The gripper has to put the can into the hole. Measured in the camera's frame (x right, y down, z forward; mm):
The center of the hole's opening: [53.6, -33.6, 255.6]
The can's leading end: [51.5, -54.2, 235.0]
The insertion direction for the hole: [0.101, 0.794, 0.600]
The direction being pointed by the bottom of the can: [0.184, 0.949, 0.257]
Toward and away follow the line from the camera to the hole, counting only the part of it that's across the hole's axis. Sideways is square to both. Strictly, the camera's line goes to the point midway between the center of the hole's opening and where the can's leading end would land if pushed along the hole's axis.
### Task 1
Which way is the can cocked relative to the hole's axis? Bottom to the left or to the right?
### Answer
Right
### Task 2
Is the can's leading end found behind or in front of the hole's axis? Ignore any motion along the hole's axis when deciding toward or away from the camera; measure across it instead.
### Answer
In front
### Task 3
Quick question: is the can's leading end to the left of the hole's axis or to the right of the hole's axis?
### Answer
Right
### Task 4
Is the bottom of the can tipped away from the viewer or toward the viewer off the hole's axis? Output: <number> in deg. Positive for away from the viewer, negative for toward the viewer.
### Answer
-20.4
